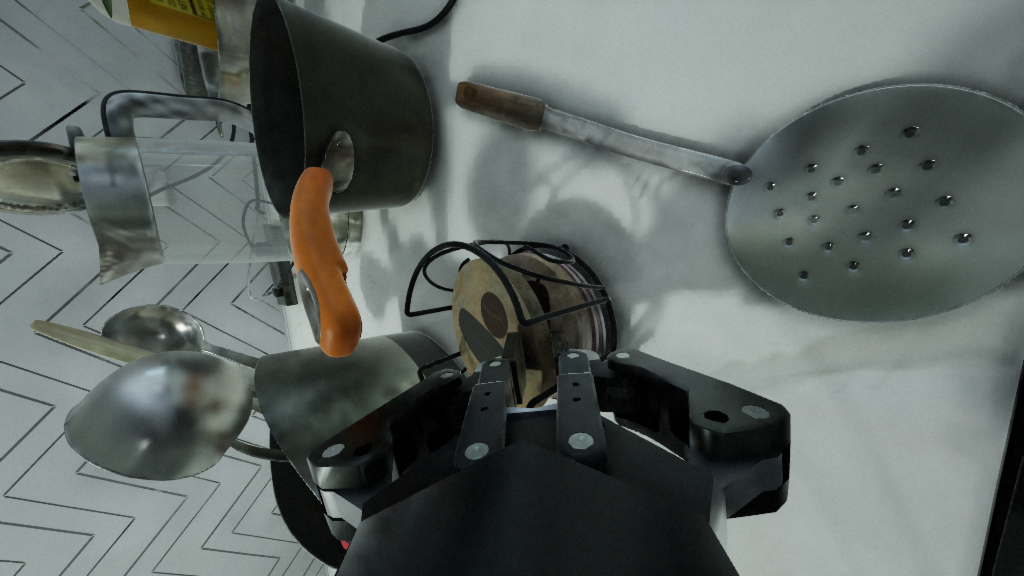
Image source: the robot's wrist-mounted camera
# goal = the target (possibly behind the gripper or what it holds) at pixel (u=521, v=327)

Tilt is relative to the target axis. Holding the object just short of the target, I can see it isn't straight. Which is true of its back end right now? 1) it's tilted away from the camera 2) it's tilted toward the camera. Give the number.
1
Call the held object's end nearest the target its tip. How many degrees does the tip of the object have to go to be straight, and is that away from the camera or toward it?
9°, away from the camera
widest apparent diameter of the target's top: 150 px
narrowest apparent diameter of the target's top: 101 px
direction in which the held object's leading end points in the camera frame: [0.81, -0.20, 0.56]
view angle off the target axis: 47 deg
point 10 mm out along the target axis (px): (510, 331)
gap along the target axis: 18.0 mm
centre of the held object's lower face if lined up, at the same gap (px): (501, 334)
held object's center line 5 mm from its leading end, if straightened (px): (495, 337)
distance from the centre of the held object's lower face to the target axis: 0.7 mm
